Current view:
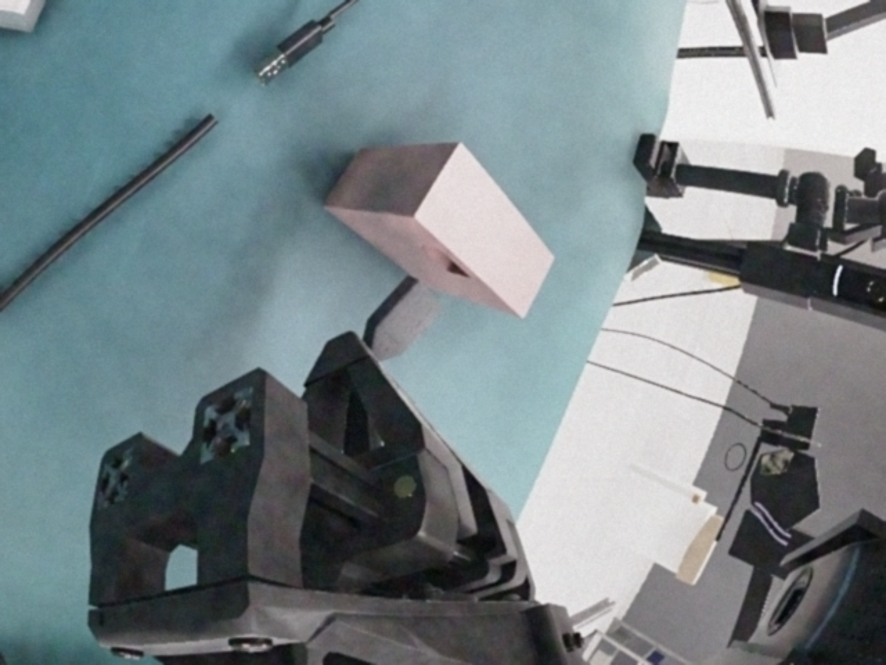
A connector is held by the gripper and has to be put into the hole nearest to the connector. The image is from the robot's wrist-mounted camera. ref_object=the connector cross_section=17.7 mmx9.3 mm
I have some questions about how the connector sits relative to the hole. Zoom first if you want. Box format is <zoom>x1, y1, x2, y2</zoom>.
<zoom>300, 180, 530, 410</zoom>
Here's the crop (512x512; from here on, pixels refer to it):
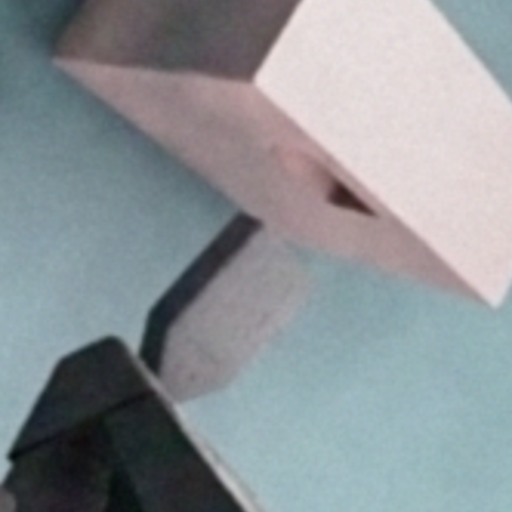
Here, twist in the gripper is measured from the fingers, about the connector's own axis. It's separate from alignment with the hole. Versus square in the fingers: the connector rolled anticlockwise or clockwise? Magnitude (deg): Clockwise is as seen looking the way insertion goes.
Anticlockwise, 11°
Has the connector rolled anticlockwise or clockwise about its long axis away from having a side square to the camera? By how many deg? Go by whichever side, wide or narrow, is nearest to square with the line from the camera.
Clockwise, 31°
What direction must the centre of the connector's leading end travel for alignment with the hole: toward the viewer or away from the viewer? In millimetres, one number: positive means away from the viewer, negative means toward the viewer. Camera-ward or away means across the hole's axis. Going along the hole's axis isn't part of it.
3.1
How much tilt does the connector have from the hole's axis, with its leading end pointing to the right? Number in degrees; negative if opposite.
13
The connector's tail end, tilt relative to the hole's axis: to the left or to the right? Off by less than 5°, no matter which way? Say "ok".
Left
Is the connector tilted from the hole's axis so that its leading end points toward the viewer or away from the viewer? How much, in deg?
Away, 1°
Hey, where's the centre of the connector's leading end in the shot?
(281, 247)
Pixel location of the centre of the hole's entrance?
(320, 180)
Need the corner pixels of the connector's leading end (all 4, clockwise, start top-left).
(237, 207), (264, 219), (323, 287), (296, 273)
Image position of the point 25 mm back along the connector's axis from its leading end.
(180, 358)
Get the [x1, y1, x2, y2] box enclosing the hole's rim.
[255, 140, 383, 219]
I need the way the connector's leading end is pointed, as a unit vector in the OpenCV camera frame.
[0.66, -0.74, 0.14]
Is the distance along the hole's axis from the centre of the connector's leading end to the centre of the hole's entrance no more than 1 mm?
No
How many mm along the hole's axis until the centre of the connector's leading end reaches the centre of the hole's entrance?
14.2 mm
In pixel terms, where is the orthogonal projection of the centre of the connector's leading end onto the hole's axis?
(280, 250)
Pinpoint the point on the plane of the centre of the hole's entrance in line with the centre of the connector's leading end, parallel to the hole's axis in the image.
(321, 175)
